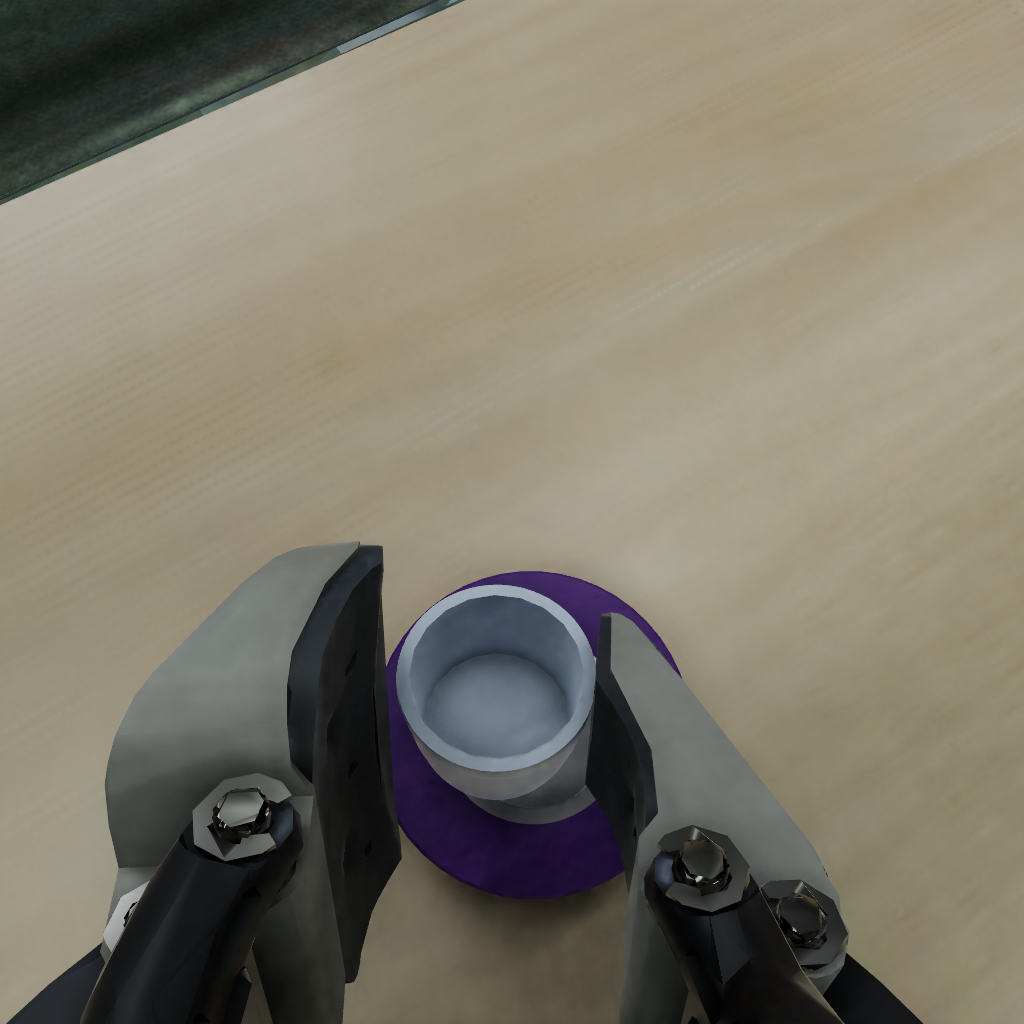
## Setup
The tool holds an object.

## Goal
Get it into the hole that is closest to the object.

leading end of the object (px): (496, 726)
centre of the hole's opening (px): (532, 724)
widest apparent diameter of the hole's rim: 162 px
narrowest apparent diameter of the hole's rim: 157 px
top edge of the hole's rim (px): (532, 646)
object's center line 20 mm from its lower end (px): (496, 679)
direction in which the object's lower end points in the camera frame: [-0.01, 0.55, 0.83]
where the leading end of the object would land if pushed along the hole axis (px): (496, 733)
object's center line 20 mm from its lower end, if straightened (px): (496, 710)

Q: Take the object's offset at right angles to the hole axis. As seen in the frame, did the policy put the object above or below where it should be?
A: Below

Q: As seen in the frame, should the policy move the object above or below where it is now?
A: Above

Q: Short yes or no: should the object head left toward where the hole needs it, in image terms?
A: No

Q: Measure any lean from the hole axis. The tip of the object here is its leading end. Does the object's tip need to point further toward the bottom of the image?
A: No

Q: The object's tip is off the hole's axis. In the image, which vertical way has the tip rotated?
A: Down
